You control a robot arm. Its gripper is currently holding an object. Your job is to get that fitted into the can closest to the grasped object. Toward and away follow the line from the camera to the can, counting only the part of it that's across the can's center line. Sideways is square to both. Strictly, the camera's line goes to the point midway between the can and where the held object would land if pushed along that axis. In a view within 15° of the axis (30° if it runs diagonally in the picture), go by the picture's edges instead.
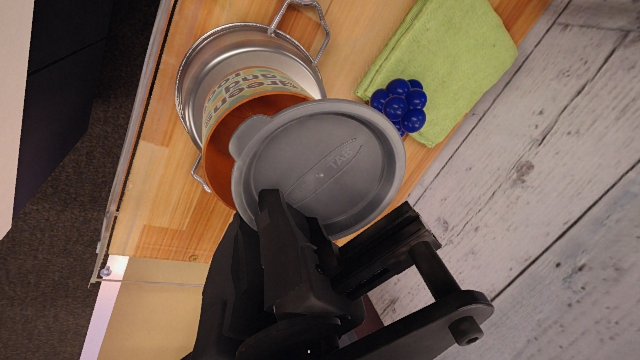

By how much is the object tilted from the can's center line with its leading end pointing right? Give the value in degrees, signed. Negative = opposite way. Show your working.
Leading end at [319, 175]
10 mm back along its center line: [325, 191]
If it were straight, that would be at [328, 189]
The difference has a component of 3.5 px left
At about 2.76 px/mm, that's 3.5 / 2.76 = 1.3 mm
Its back end leans asin(1.3 / 10) = 7° that way, so its leading end points right
So: 7
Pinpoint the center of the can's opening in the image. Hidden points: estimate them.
[278, 162]
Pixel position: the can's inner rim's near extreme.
[243, 102]
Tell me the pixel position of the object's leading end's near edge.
[292, 117]
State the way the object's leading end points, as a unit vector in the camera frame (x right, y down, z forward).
[-0.22, -0.59, 0.78]
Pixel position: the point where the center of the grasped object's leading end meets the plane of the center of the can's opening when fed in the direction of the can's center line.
[304, 150]
